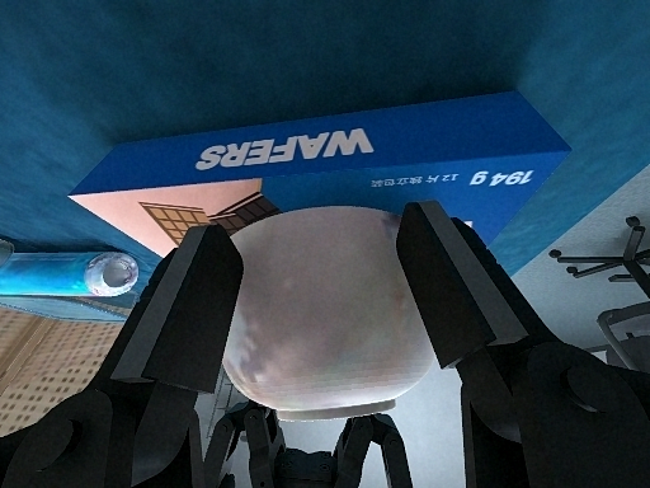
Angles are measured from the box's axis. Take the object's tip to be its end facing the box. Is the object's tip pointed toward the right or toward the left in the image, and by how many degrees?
Toward the left, 8°
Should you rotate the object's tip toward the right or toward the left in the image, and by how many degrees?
Toward the right, 8°
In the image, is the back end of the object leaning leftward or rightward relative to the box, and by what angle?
Rightward, 8°
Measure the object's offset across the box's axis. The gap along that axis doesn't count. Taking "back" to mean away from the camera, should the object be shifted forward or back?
forward
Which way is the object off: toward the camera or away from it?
Away from the camera, 5 mm.
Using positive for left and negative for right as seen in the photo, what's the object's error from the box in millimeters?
-15 mm
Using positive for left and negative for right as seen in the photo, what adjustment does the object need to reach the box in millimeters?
+15 mm
